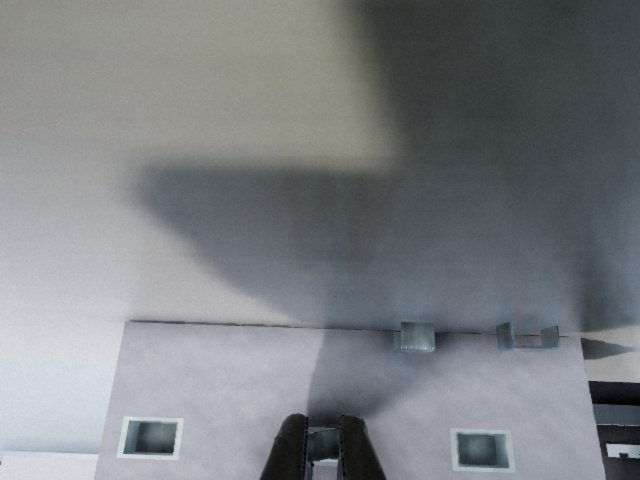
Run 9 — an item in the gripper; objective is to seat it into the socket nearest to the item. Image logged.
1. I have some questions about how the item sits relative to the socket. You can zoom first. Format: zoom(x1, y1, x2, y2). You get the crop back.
zoom(290, 350, 420, 480)
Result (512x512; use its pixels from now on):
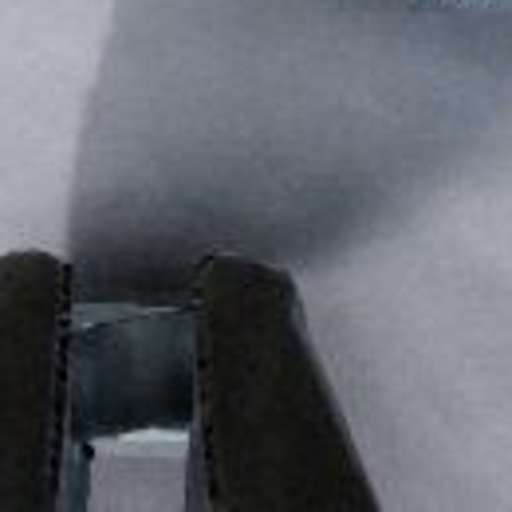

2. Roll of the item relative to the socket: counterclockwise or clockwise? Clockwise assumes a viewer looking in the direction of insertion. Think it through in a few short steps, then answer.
Across its leading end, its midline runs from x=44, y=388 to x=217, y=357
Matched to the socket, that would run from x=43, y=369 to x=218, y=376
So it's rolled about 11° counterclockwise
So: counterclockwise

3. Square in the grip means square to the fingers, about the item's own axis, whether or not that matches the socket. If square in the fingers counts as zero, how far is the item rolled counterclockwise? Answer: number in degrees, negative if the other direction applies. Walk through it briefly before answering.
Across its leading end, its midline runs from x=44, y=388 to x=217, y=357
Square in the fingers, that would run from x=43, y=370 to x=218, y=375
So it's rolled about 11° counterclockwise
So: +11

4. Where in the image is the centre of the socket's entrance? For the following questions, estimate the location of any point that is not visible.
x=101, y=370

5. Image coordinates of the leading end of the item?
x=131, y=372

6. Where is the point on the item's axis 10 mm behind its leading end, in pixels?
x=133, y=380

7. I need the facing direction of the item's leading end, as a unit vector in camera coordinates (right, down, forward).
[-0.01, 0.38, 0.92]

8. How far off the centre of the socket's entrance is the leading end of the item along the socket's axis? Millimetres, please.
Can't tell exactly from nearly end-on: about 0 to 5 mm. A side view would help.

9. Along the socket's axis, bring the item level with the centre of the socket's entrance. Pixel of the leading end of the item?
x=131, y=372
